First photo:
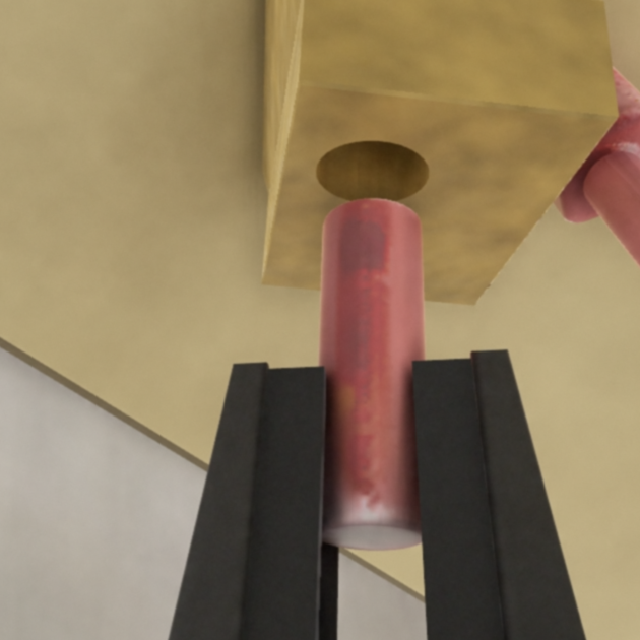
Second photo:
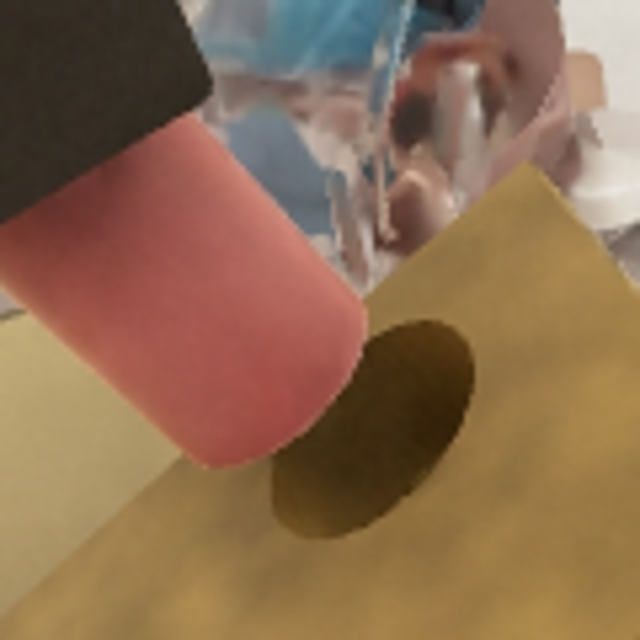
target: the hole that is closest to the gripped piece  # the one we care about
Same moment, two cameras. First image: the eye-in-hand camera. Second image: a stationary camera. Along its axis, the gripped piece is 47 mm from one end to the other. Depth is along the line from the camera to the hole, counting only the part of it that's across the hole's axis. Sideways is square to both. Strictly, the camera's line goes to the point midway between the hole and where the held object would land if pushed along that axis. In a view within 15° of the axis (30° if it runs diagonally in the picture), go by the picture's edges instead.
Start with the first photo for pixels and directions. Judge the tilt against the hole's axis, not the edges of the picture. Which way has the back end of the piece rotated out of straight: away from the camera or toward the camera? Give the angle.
Toward the camera, 5°
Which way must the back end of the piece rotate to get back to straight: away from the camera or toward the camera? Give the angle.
Away from the camera, 5°
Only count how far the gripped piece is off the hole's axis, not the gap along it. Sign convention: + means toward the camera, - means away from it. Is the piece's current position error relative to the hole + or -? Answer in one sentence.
The error is -.
